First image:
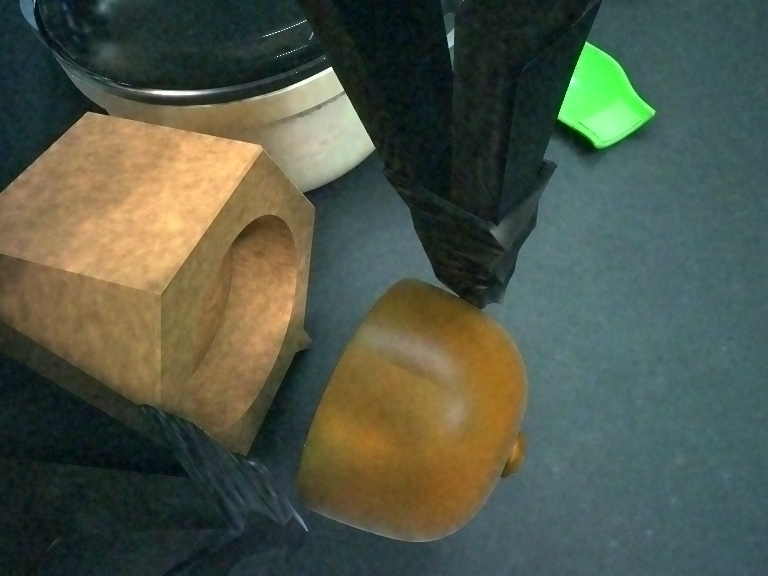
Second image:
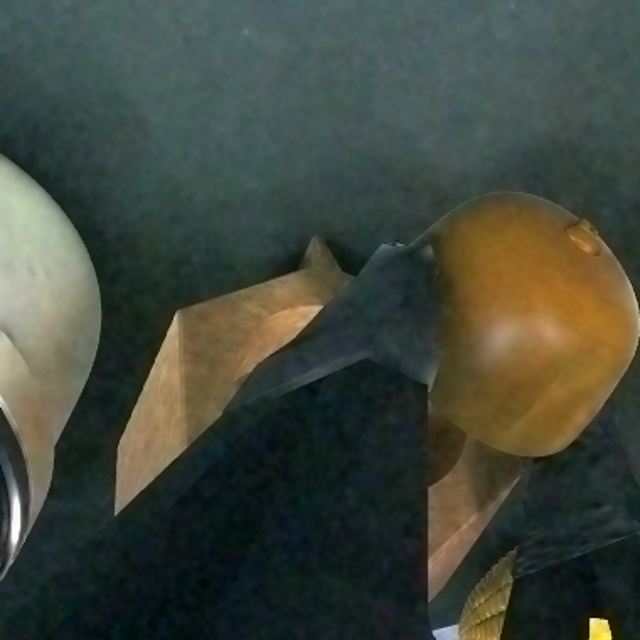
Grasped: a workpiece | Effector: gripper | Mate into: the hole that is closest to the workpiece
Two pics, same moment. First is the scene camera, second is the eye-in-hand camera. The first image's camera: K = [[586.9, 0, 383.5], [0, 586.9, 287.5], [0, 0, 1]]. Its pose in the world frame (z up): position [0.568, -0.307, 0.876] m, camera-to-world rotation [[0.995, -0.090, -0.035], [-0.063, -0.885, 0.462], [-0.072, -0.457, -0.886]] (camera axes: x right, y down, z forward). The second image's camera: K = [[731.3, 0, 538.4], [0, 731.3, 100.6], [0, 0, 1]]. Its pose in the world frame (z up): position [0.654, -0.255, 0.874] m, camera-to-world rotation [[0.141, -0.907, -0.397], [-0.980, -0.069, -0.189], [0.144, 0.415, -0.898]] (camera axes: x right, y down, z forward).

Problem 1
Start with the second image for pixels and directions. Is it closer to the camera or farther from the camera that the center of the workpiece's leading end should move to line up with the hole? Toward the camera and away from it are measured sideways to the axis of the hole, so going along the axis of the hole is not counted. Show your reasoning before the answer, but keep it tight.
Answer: The second image: leading end at (481, 347), hole at (357, 390)
The first image: leading end at (362, 387), hole at (251, 323)
Let g be the gap along the axis, d the offset away from the second image's camera, and s the offset to the right in the second image
s ≈ 16.6 mm
In the second image it looks 16.2 mm out along the axis: 0.73 g + 0.68 d - 0.05 s = 16.2
In the first image it looks 6.3 mm across the axis (down is positive): 0.65 d + 0.76 s = 6.3
Solving: g = 32.4 mm, d = -9.7 mm
=> Farther
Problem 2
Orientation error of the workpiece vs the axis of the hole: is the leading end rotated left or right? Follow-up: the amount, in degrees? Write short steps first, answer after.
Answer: Leading end at (481, 347)
30 mm back along its center line: (589, 237)
If it were straight, that would be at (561, 220)
The difference has a component of 34.3 px right
At about 5.87 px/mm, that's 34.3 / 5.87 = 5.8 mm
Its back end leans asin(5.8 / 30) = 11° that way, so its leading end points left
=> Left, 11°
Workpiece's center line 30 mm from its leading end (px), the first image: (514, 462)
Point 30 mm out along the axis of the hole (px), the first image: (377, 356)
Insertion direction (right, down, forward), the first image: [-0.95, -0.23, 0.19]
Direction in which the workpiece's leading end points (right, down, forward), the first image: [-0.88, -0.37, 0.31]
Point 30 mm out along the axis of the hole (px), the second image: (418, 283)
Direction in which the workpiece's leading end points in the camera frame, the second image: [-0.64, 0.72, 0.27]
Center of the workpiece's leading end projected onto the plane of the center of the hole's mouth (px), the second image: (408, 464)
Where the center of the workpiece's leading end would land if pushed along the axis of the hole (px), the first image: (207, 345)
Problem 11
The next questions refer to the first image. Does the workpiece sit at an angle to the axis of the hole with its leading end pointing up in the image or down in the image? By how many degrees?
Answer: Up, 10°
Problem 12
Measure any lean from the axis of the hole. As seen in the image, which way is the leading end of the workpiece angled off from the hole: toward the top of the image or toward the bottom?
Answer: top
